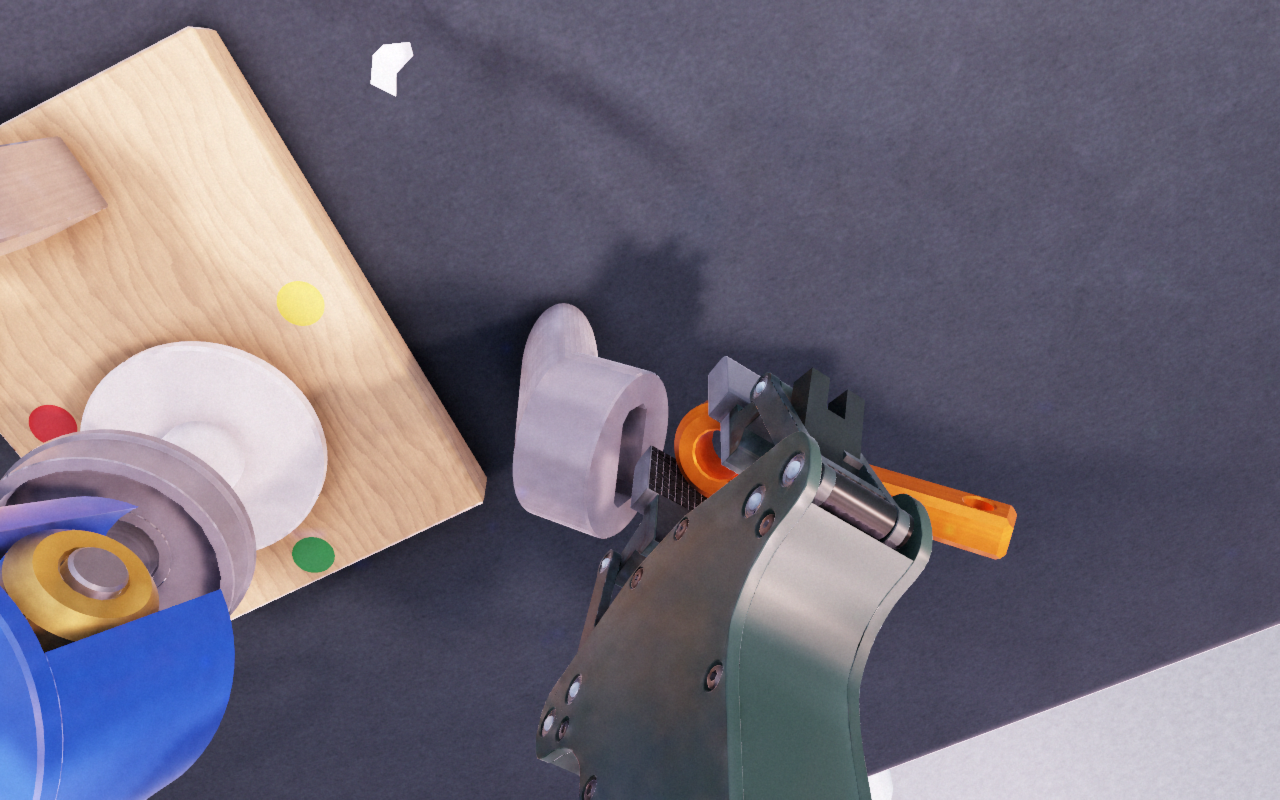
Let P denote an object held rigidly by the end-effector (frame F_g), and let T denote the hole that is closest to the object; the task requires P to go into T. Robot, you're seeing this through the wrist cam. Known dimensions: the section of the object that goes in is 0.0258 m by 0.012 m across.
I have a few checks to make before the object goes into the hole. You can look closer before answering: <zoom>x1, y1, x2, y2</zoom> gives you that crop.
<zoom>550, 180, 1080, 710</zoom>
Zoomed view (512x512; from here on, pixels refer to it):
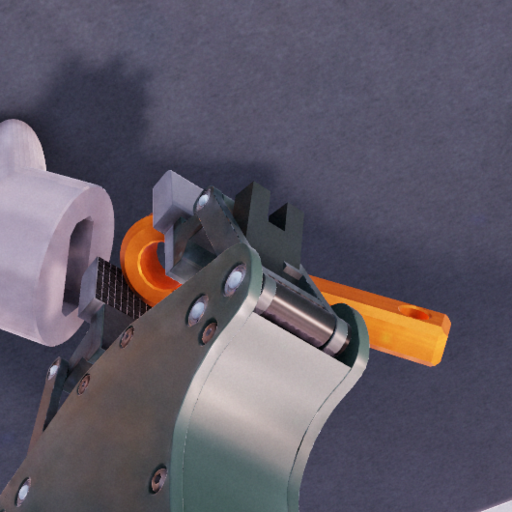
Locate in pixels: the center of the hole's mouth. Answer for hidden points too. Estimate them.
(77, 266)
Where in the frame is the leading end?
(126, 246)
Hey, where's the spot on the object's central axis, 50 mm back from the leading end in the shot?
(311, 301)
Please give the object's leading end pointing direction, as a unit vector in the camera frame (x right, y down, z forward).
[-0.88, -0.25, 0.41]
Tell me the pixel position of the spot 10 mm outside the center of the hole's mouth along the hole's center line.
(111, 277)
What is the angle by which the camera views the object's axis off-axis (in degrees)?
69.3°
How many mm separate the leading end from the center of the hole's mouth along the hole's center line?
9.8 mm
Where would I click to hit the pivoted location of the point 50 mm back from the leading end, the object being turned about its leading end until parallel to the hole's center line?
(311, 302)
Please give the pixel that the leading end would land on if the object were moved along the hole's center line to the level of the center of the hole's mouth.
(93, 236)
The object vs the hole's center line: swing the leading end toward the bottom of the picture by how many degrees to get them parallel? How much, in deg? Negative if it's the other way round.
-0.1
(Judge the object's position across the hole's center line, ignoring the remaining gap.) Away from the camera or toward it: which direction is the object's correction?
Toward the camera.
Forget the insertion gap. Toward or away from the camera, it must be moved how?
Toward the camera
